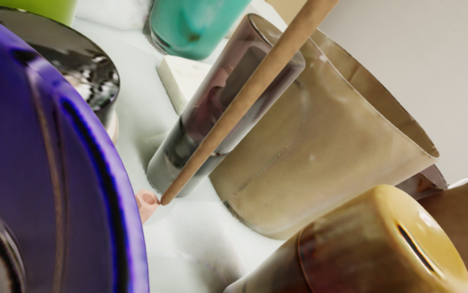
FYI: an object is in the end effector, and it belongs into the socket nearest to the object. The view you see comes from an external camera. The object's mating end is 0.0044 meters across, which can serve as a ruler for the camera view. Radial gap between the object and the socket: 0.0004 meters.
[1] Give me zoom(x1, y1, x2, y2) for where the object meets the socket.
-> zoom(110, 130, 210, 230)
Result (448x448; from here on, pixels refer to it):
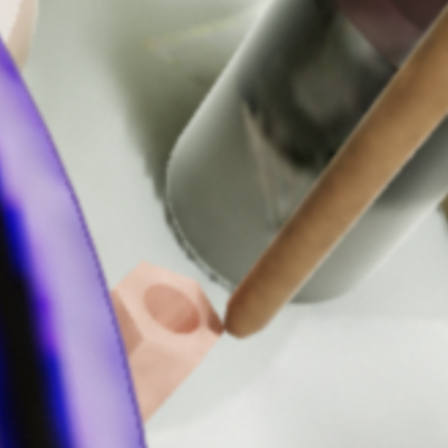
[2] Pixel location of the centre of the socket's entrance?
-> (172, 308)
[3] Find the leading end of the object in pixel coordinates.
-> (237, 326)
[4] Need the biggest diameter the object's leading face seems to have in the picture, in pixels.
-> 44
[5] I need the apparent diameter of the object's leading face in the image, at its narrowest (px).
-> 31
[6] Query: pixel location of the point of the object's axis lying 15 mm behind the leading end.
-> (331, 207)
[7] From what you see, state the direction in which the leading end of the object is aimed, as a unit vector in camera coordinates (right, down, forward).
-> [-0.60, 0.70, 0.38]
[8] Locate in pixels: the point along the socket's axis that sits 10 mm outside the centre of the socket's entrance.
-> (245, 226)
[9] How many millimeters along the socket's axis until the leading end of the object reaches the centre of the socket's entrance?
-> 1.6 mm
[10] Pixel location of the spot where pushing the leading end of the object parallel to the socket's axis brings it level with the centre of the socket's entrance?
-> (225, 339)
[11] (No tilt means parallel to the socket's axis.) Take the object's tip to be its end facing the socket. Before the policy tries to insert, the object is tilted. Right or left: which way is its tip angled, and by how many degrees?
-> Right, 3 degrees
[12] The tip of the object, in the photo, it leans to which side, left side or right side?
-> right
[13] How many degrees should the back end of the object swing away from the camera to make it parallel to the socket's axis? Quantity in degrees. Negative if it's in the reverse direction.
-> 8
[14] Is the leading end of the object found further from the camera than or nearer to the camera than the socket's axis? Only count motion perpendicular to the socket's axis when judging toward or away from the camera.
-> further
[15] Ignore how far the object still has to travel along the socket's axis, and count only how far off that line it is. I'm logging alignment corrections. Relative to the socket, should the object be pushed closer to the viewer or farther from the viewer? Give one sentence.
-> It should be pushed closer to the viewer.
